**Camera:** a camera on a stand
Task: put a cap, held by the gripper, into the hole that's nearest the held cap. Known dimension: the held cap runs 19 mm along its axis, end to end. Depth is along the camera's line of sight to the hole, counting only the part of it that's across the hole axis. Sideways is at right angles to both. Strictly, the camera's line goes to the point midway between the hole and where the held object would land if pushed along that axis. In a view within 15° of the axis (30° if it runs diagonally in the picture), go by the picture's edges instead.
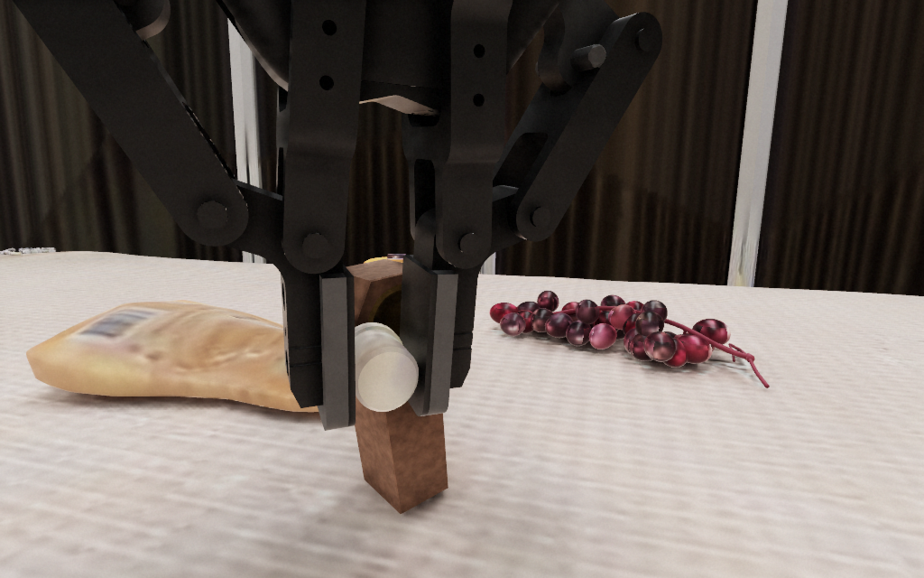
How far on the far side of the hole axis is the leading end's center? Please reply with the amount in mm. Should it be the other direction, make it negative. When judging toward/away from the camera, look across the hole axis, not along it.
-9.8
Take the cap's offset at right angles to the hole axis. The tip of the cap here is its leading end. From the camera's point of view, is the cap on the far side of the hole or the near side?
The near side
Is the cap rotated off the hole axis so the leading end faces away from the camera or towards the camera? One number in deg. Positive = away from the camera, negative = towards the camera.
10
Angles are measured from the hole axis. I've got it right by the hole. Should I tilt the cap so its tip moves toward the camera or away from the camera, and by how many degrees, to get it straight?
Tip toward the camera, 10°
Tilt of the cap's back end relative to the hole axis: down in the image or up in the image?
Down
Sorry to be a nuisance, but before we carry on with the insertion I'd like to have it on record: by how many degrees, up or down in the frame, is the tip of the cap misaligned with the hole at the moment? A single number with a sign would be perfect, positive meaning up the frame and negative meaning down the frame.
+11°
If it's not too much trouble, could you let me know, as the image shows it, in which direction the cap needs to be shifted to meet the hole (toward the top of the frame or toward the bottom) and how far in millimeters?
Toward the top of the frame, 10.8 mm
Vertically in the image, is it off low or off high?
Low
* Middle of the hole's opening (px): (405, 327)
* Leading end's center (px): (369, 353)
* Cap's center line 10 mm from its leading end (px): (378, 367)
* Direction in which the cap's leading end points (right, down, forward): [-0.39, -0.25, 0.89]
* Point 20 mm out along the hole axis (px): (445, 343)
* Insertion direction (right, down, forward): [-0.61, -0.15, 0.78]
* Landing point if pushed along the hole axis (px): (362, 349)
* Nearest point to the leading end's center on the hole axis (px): (413, 330)
